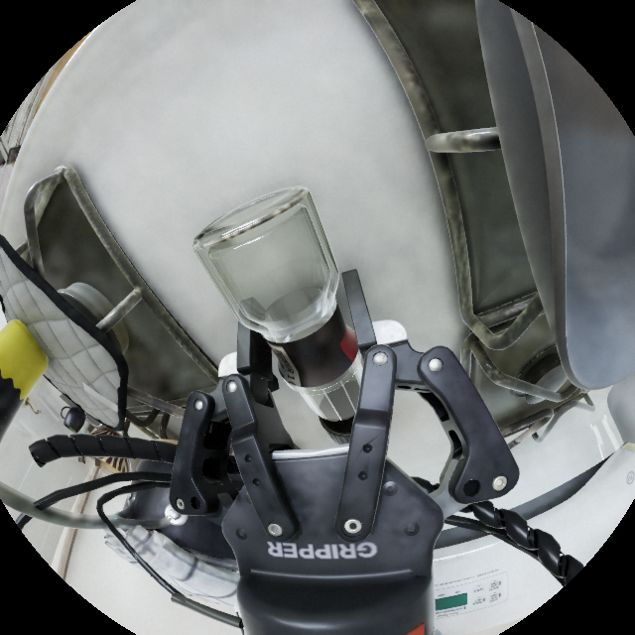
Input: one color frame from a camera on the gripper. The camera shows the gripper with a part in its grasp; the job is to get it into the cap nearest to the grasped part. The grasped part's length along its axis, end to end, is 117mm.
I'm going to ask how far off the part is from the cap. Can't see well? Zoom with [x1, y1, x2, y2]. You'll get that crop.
[240, 210, 520, 490]
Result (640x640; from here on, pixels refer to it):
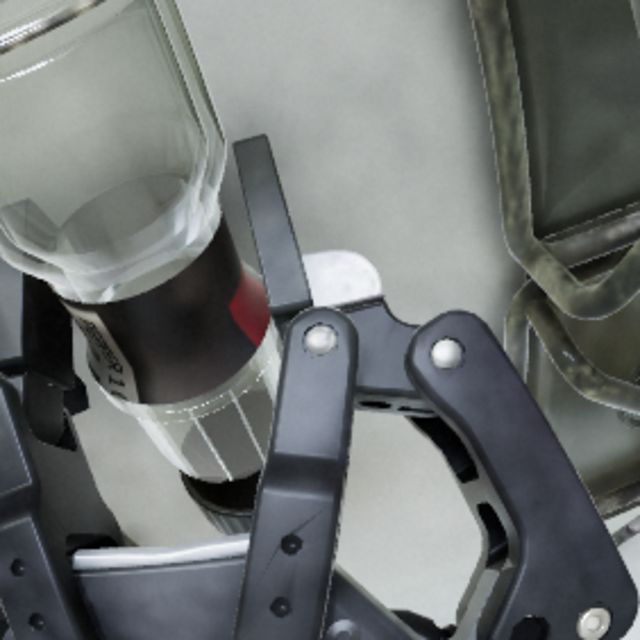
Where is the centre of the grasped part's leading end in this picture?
(226, 422)
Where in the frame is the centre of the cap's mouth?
(249, 448)
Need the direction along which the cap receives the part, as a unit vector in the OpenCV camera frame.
[0.34, 0.76, 0.56]
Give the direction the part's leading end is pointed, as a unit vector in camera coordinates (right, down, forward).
[0.33, 0.73, 0.60]
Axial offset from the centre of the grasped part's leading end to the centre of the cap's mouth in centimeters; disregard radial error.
1.29 cm
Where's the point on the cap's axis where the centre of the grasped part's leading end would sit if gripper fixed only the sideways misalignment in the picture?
(237, 423)
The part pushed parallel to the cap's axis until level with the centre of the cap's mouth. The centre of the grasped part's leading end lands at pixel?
(239, 446)
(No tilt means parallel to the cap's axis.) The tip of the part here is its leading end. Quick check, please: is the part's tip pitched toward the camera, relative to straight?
No
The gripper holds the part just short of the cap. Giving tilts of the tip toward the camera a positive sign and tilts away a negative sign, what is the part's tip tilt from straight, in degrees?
-3°
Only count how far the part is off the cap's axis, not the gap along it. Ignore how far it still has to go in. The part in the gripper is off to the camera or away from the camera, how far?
Away from the camera, 2.1 mm.
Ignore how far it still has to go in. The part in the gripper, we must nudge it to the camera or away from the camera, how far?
To the camera, 2.1 mm.
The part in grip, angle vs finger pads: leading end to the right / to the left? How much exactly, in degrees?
2° right
